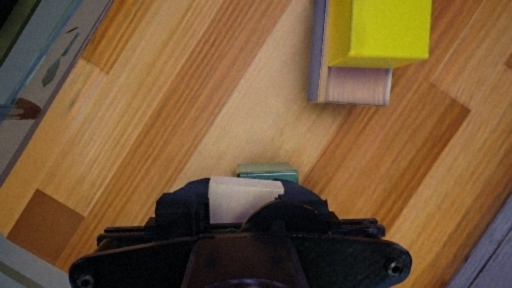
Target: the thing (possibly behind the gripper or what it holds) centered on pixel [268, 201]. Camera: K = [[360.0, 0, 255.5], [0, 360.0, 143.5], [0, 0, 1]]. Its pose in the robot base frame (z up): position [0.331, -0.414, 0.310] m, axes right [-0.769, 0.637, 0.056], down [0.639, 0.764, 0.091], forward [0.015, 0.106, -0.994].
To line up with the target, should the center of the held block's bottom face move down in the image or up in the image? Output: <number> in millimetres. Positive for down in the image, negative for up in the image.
+0.8

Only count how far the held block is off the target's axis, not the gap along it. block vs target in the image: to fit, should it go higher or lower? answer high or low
low

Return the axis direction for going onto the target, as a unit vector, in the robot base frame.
[0.00, 0.00, -1.00]

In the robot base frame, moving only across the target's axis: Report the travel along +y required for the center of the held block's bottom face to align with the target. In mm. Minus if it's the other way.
+8.9

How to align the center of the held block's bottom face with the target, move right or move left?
Right

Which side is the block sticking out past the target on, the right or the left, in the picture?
left

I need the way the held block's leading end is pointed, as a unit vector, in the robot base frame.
[0.00, 0.01, -1.00]

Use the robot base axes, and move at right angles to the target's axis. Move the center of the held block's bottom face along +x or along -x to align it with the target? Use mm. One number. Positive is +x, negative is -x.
-9.6

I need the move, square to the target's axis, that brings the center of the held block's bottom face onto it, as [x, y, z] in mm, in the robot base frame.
[-9.6, 8.9, 0.0]

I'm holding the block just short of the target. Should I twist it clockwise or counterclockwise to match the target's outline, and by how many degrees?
Counterclockwise, 8 degrees.

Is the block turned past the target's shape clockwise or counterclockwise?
clockwise

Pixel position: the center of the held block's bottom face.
(242, 211)

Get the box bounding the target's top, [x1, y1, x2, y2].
[236, 170, 300, 232]

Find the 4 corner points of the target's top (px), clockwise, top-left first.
(236, 172), (299, 170), (300, 229), (238, 232)

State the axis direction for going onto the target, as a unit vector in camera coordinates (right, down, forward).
[-0.06, -0.09, 0.99]

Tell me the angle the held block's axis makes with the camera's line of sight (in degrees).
15°

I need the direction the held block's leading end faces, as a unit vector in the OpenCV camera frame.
[-0.05, -0.08, 1.00]

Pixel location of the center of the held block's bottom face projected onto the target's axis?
(273, 212)

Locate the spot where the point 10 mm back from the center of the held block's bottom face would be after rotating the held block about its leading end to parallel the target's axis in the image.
(243, 218)

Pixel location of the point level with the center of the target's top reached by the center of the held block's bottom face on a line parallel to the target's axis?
(242, 200)
